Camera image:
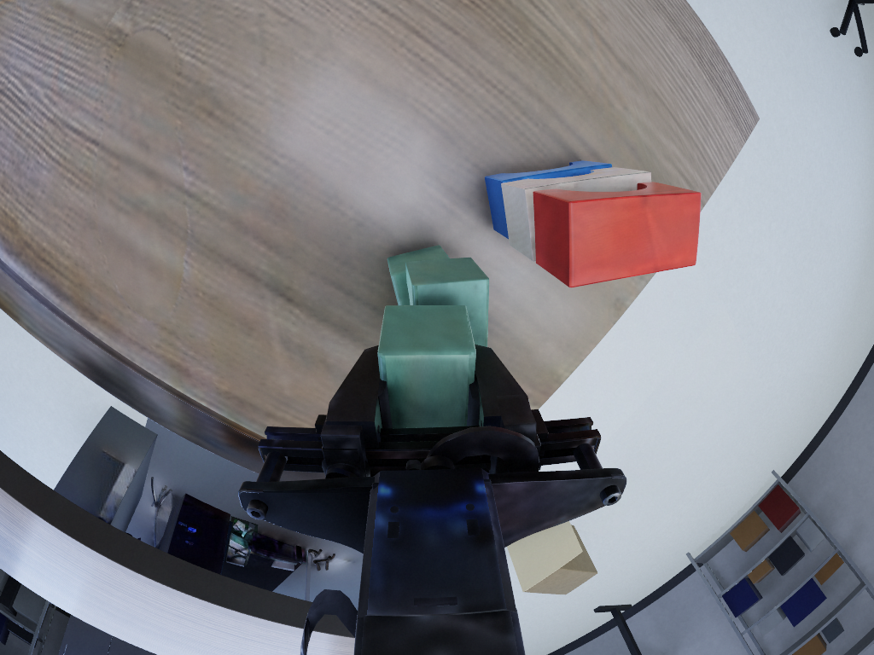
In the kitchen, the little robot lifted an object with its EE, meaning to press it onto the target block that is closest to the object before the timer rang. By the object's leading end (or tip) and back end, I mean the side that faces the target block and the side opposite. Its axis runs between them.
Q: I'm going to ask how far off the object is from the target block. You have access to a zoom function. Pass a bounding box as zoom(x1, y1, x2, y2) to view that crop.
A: zoom(310, 230, 550, 470)
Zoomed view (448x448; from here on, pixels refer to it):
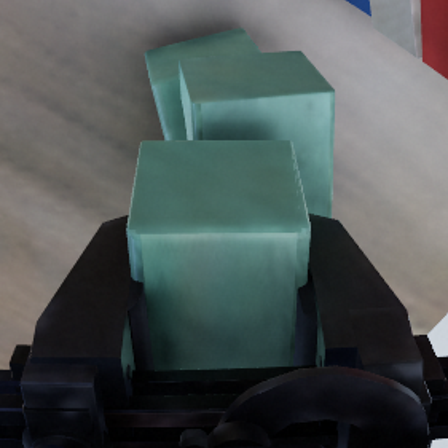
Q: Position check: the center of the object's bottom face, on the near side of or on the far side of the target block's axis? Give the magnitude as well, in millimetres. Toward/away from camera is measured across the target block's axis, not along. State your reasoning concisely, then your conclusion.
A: Leading end at (218, 265), target block at (266, 226)
Gap along the axis ≈ 6.7 mm
Pushed straight on, it lands at (214, 249)
Its miss has a component of 4.9 px to the far side
Scale that way ≈ 3.89 px/mm
Offset = 4.9 / 3.89 = 1.3 mm
=> 1.3 mm to the far side
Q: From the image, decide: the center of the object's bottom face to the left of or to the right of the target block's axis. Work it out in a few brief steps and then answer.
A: Leading end at (218, 265), target block at (266, 226)
Gap along the axis ≈ 6.7 mm
Pushed straight on, it lands at (214, 249)
Its miss has a component of 57.0 px left
Scale that way ≈ 4.59 px/mm
Offset = 57.0 / 4.59 = 12.4 mm
=> Left
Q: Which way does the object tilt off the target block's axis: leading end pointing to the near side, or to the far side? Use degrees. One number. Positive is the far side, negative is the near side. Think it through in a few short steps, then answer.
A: If it were straight, the object would be seen about 34° from end-on
It's seen about 38° from end-on
Its back end leans 38 - 34 = 4° to the far side, so its leading end points to the near side
=> -4
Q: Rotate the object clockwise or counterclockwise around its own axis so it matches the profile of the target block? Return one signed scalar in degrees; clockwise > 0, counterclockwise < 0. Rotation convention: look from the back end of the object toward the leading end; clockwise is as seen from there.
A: -1
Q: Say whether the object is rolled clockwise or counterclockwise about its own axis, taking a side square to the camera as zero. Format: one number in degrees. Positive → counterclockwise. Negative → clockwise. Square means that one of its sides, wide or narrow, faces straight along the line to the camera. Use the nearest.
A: -2
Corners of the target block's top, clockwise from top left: (191, 102), (336, 91), (326, 325), (205, 341)
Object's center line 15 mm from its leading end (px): (221, 313)
